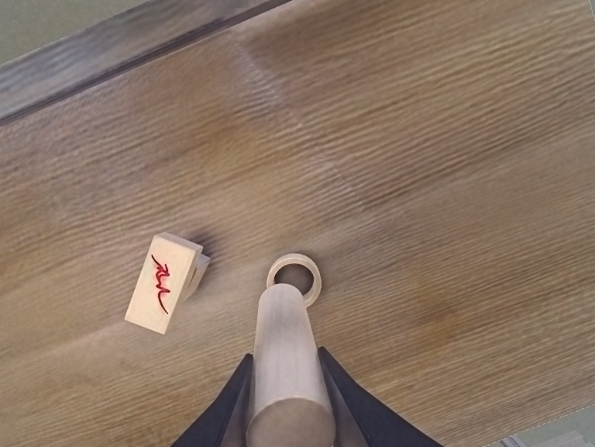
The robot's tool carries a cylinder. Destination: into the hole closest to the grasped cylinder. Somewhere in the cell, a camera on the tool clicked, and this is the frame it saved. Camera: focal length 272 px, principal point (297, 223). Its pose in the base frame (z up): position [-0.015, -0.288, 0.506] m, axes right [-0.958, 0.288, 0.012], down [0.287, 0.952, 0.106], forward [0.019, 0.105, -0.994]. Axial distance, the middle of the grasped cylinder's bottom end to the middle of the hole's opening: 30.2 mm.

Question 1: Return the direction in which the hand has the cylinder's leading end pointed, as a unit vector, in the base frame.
[0.05, -0.10, -0.99]
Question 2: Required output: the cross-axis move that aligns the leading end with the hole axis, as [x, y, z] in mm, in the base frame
[-8.8, -1.1, 0.0]
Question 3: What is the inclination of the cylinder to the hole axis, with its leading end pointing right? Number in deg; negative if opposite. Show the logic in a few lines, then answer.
Leading end at (281, 305)
50 mm back along its center line: (285, 354)
If it were straight, that would be at (276, 347)
The difference has a component of 8.8 px right
At about 2.11 px/mm, that's 8.8 / 2.11 = 4.2 mm
Its tail end leans asin(4.2 / 50) = 5° that way, so its leading end points left
=> -5
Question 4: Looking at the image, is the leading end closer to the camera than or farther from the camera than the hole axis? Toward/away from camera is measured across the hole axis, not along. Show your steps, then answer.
Leading end at (281, 305), hole at (294, 284)
Gap along the axis ≈ 30.2 mm
Pushed straight in, it lands at (283, 289)
Its miss has a component of 5.1 px farther from the camera
Scale that way ≈ 1.27 px/mm
Offset = 5.1 / 1.27 = 4.0 mm
=> farther
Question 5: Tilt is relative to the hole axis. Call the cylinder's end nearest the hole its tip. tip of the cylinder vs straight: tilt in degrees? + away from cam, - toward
-4°
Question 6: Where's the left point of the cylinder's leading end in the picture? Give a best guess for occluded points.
(258, 304)
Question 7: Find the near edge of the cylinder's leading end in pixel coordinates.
(282, 283)
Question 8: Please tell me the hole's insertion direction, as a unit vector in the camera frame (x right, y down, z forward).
[-0.01, -0.11, 0.99]
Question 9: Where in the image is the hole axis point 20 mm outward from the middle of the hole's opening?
(294, 294)
